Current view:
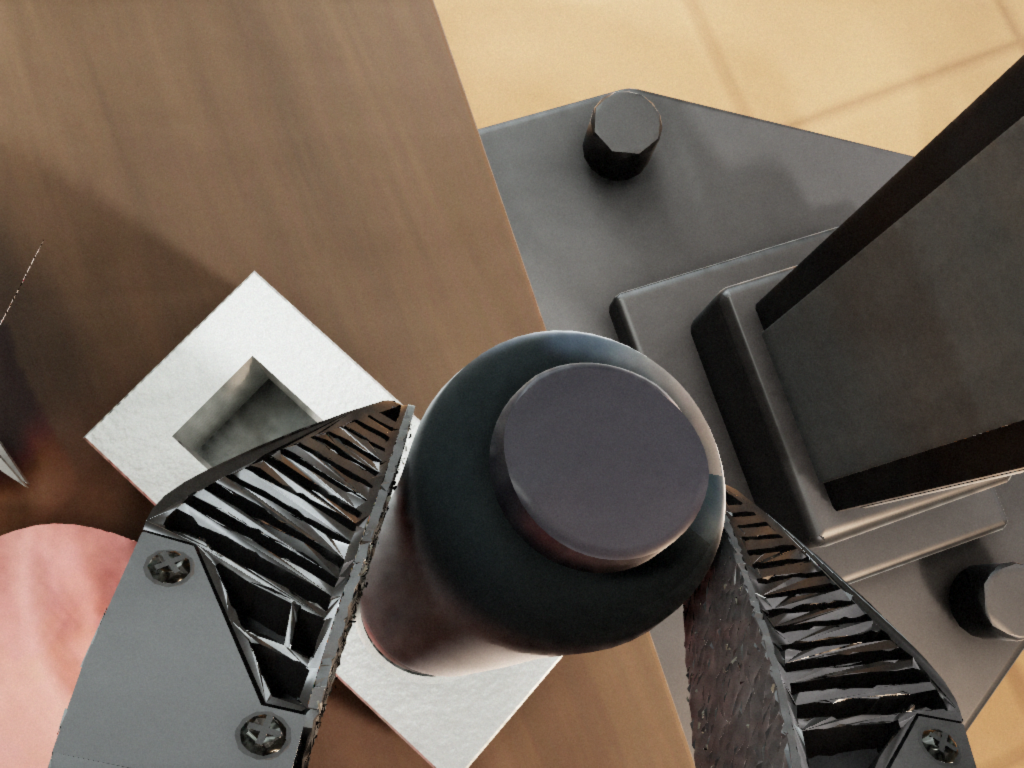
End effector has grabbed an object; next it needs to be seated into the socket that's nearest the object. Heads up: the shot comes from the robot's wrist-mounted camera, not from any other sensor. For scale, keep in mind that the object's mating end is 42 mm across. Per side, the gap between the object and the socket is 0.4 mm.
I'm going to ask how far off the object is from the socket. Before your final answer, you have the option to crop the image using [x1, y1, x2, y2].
[110, 238, 640, 768]
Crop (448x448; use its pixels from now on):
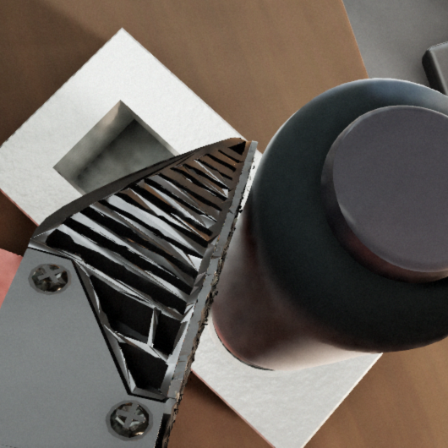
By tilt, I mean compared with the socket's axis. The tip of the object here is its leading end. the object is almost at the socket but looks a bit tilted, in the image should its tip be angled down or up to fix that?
its tip should be angled up.
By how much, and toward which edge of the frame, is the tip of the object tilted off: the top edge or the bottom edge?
8° toward the bottom edge
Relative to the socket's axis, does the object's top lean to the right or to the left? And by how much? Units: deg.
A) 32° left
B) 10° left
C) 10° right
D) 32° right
C
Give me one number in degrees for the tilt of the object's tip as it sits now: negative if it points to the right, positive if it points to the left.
+10°
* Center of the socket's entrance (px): [273, 305]
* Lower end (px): [272, 304]
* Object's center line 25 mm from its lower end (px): [289, 291]
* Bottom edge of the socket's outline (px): [272, 376]
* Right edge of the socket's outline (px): [342, 305]
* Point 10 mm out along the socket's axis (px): [273, 305]
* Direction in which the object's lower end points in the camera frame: [-0.25, 0.34, 0.91]
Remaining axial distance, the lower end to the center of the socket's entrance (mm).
Can't tell exactly when looking along the axis: about 0 to 19 mm. A look from the side would help.
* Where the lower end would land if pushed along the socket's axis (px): [272, 305]
